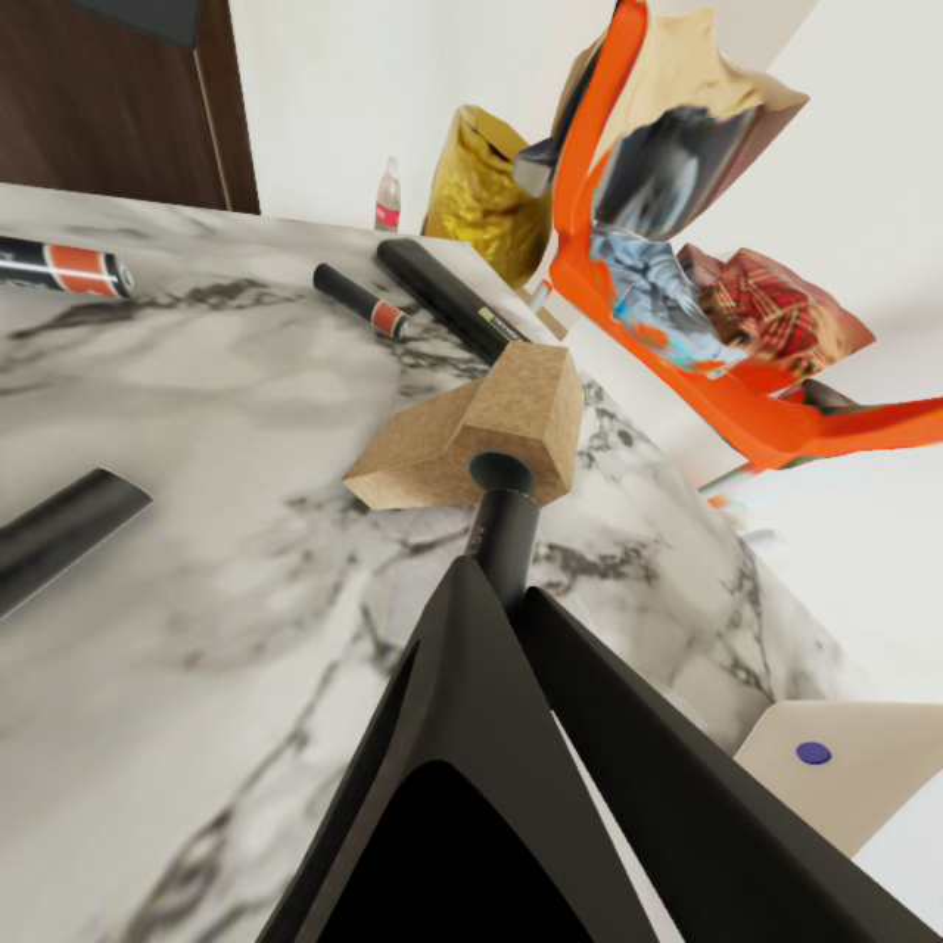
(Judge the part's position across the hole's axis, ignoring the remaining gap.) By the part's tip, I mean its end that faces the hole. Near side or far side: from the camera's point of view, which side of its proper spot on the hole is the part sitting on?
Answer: Far side

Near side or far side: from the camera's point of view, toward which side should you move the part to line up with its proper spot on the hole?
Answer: Near side

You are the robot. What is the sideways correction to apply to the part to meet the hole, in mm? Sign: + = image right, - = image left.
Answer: -5 mm

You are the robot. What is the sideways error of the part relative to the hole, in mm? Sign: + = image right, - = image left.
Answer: +5 mm

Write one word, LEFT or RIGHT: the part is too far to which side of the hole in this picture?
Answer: RIGHT

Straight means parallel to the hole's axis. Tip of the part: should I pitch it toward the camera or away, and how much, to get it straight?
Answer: Away, 8°

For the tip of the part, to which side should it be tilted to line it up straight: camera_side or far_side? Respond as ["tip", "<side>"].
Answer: ["tip", "far_side"]

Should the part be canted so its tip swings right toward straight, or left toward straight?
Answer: Right

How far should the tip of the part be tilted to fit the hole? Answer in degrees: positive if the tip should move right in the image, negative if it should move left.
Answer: +2°
